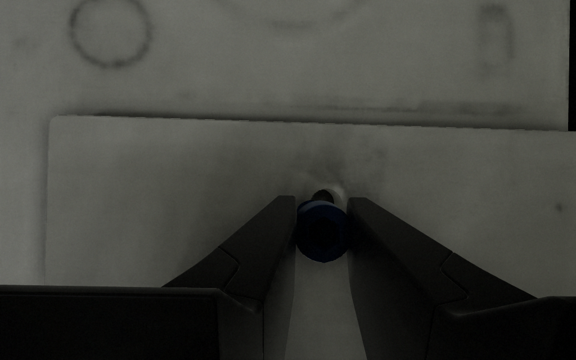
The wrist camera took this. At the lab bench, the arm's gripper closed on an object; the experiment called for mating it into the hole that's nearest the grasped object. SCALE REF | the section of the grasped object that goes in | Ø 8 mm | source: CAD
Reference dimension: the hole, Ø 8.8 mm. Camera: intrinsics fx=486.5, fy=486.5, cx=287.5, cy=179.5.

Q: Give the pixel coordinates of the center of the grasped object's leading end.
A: [310, 214]

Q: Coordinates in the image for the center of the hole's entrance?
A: [326, 205]

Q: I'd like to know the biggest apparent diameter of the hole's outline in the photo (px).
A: 32

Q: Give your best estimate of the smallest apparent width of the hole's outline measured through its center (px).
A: 32

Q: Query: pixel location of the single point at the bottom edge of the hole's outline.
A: [326, 221]

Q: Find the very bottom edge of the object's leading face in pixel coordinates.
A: [310, 229]

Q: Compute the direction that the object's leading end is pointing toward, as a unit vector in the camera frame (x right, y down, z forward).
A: [-0.06, -0.07, 1.00]

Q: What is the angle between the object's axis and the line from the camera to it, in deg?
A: 10

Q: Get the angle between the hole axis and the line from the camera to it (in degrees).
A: 9

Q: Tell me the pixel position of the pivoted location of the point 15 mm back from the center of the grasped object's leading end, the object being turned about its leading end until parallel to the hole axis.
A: [317, 218]

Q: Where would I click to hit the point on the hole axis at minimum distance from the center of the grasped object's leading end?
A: [327, 205]

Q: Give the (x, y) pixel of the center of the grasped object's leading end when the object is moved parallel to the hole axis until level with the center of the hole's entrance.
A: [309, 214]

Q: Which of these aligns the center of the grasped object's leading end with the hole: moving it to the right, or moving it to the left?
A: Right

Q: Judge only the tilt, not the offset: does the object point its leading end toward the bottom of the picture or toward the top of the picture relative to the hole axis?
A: Up

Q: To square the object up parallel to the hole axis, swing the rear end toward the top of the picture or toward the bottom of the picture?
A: Up

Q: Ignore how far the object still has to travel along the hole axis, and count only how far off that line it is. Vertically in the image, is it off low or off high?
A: Low

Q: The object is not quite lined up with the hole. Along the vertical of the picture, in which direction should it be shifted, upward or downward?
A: Upward
